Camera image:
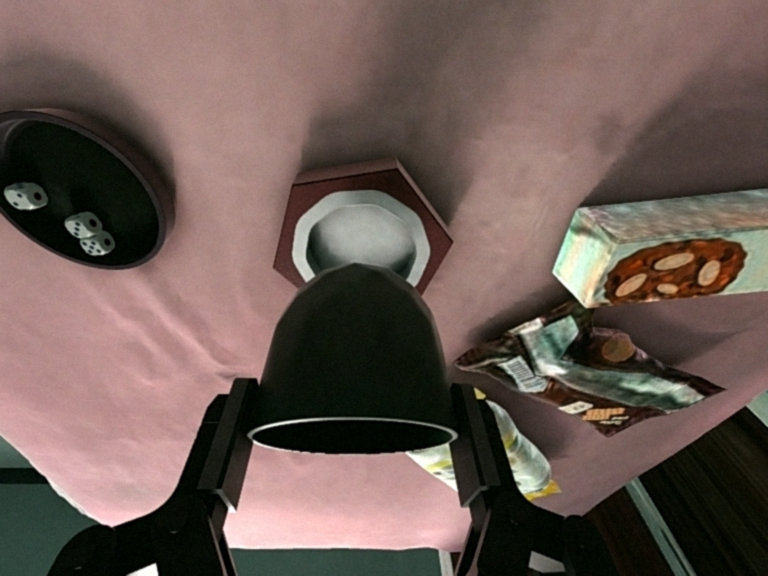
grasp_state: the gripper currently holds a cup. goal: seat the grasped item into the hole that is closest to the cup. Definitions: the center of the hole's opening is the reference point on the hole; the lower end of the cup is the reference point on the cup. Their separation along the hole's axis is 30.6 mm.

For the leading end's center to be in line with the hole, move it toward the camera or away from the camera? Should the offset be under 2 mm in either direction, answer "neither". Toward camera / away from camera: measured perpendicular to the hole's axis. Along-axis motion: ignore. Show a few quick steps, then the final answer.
Leading end at (360, 290), hole at (361, 255)
Gap along the axis ≈ 30.6 mm
Pushed straight in, it lands at (361, 257)
Its miss has a component of 2.0 px away from the camera
Scale that way ≈ 1.49 px/mm
Offset = 2.0 / 1.49 = 1.3 mm
Answer: neither
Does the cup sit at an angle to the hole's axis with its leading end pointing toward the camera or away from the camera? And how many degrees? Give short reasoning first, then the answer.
Leading end at (360, 290)
50 mm back along its center line: (356, 392)
If it were straight, that would be at (356, 372)
The difference has a component of 25.2 px away from the camera
At about 1.58 px/mm, that's 25.2 / 1.58 = 15.9 mm
Its tail end leans asin(15.9 / 50) = 19° that way, so its leading end points toward the camera
Answer: 19 deg toward
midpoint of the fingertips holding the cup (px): (356, 387)
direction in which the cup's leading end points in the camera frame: [-0.01, -0.83, 0.56]
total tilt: 19 deg
